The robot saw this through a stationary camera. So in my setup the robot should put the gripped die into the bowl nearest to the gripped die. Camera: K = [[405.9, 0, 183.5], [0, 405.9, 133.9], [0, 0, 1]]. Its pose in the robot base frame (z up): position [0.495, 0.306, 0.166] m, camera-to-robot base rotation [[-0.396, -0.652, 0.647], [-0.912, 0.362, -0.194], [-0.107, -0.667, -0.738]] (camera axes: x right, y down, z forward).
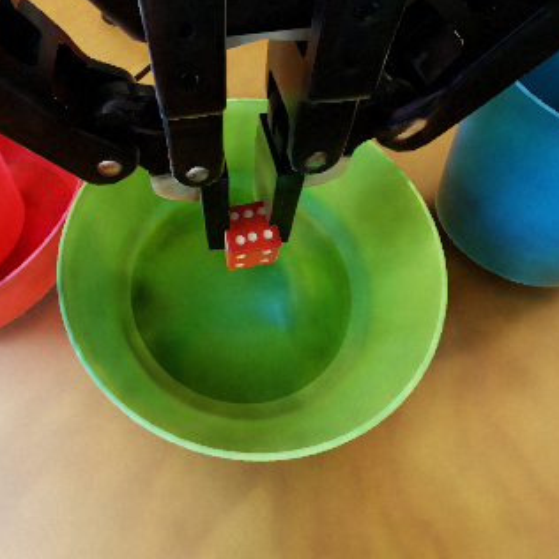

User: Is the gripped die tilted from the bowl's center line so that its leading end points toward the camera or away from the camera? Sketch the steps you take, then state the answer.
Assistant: Leading end at [247, 243]
10 mm back along its center line: [248, 231]
If it were straight, that would be at [247, 227]
The difference has a component of 4.0 px toward the camera
At about 3.1 px/mm, that's 4.0 / 3.1 = 1.3 mm
Its back end leans asin(1.3 / 10) = 7° that way, so its leading end points away from the camera
Answer: away
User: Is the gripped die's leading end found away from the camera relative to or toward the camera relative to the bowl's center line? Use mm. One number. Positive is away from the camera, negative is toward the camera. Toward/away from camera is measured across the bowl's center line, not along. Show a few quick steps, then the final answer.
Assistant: Leading end at [247, 243], bowl at [239, 225]
Gap along the axis ≈ 1.0 mm
Pushed straight in, it lands at [247, 245]
Its miss has a component of 19.1 px toward the camera
Scale that way ≈ 2.86 px/mm
Offset = 19.1 / 2.86 = 6.7 mm
Answer: -6.7
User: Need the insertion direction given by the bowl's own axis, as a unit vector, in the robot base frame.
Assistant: [0.00, 0.00, -1.00]
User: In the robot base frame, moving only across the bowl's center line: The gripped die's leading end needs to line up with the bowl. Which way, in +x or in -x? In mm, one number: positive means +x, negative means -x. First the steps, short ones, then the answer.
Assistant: Move right ≈ -2.6 mm, along [-0.49, -0.87, 0.00]
Move away from the camera ≈ 6.7 mm, along [0.87, -0.49, 0.00]
x: -2.6 × -0.49 + 6.7 × 0.87 = 7.1 mm
Answer: 7.1
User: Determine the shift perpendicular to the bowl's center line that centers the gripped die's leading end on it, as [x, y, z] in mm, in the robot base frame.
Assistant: [7.1, -1.0, 0.0]
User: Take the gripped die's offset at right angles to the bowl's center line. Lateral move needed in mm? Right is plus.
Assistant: -2.6 mm
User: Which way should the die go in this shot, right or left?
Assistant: It should go left.
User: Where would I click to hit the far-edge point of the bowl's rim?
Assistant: [240, 100]
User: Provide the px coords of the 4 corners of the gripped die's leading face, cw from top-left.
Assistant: [219, 226], [264, 218], [277, 262], [228, 270]
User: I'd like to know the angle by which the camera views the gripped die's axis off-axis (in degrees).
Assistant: 20 degrees
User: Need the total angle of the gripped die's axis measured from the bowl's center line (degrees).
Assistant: 8 degrees
